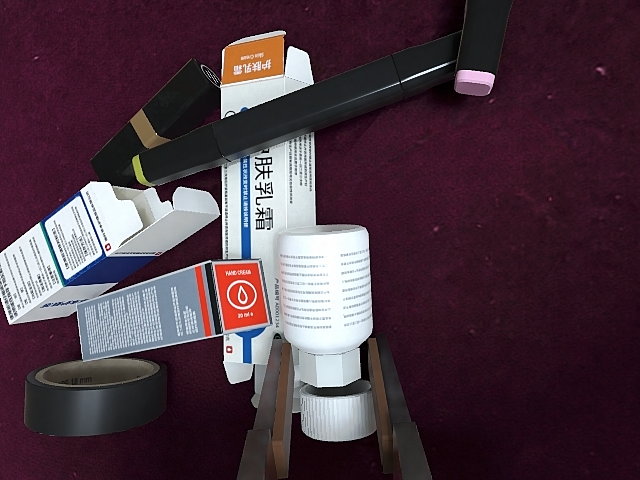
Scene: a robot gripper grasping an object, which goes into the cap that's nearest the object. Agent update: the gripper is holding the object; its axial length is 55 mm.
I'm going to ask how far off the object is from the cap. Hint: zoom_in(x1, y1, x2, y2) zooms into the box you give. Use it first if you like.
zoom_in(160, 180, 460, 480)
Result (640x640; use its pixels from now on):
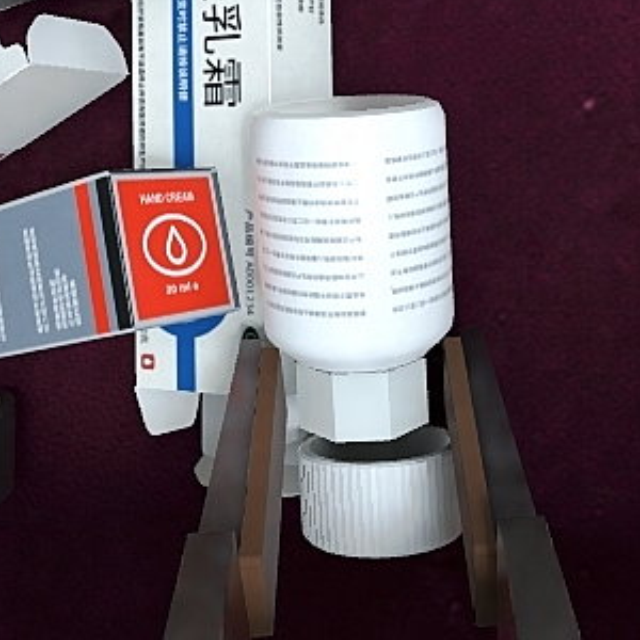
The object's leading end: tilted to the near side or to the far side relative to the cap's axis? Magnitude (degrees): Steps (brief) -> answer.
If it were straight, the object would be seen about 77° from end-on
It's seen about 68° from end-on
Its back end leans 77 - 68 = 9° to the near side, so its leading end points to the far side
So: far side, 9°
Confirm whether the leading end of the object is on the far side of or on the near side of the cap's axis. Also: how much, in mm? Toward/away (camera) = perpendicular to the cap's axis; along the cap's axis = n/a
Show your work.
Leading end at (364, 415), cap at (379, 442)
Gap along the axis ≈ 5.4 mm
Pushed straight in, it lands at (366, 446)
Its miss has a component of 3.1 px to the near side
Scale that way ≈ 1.45 px/mm
Offset = 3.1 / 1.45 = 2.1 mm
So: near side, 2.1 mm
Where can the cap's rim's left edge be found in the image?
(308, 446)
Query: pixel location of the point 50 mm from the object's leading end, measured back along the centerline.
(347, 134)
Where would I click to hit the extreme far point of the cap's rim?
(378, 425)
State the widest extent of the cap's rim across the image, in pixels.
142 px
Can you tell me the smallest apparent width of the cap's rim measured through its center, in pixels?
36 px
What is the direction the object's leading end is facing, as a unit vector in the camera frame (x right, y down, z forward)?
[0.06, 0.99, 0.11]
